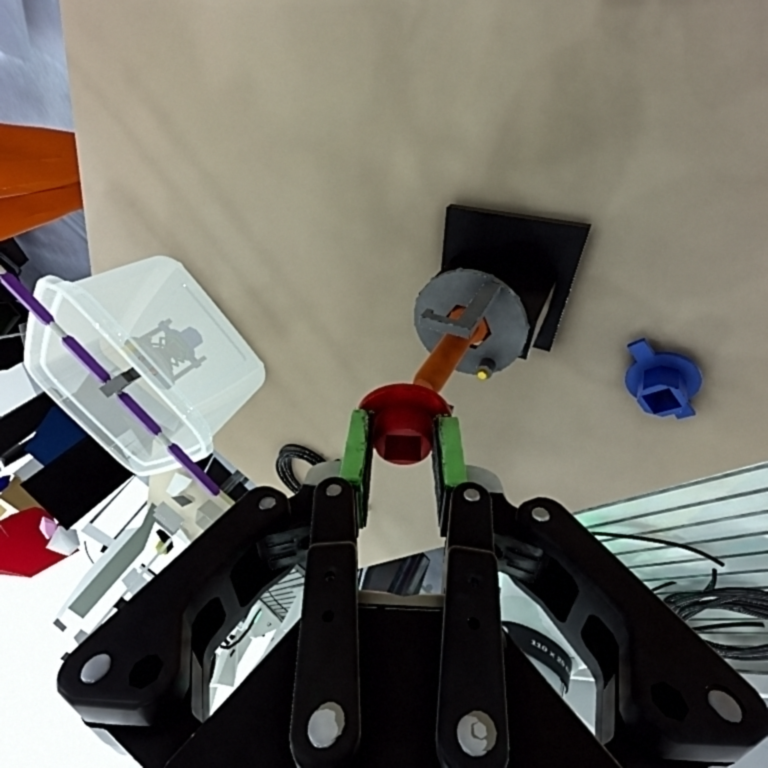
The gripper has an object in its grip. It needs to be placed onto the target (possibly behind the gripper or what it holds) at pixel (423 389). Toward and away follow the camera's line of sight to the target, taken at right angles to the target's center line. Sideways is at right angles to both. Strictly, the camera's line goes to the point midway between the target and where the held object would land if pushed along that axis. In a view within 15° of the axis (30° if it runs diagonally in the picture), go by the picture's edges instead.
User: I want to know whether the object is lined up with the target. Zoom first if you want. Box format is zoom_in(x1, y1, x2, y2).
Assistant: zoom_in(360, 350, 500, 490)
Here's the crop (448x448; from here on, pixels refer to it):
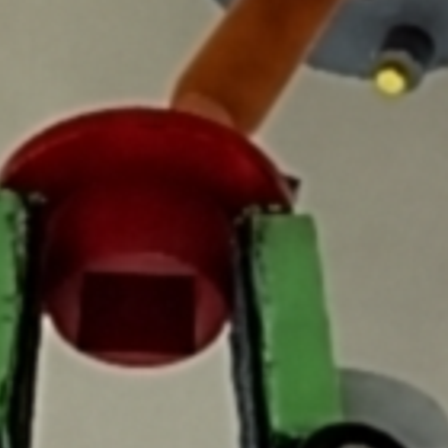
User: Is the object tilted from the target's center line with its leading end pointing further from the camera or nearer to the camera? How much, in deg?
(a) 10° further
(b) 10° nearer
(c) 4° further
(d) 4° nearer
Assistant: a
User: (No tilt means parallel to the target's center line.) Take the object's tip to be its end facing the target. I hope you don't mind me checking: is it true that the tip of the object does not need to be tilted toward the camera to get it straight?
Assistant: No
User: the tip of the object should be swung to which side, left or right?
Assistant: right
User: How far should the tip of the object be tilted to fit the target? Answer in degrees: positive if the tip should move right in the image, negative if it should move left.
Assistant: +23°
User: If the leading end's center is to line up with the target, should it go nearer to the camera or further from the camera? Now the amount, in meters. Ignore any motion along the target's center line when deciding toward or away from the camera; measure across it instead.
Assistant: 0.000 m
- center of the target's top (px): (202, 127)
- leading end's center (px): (140, 219)
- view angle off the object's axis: 46°
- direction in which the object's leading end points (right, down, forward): [0.06, -0.65, 0.76]
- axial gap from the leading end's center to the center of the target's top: 0.021 m
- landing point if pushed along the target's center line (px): (204, 126)
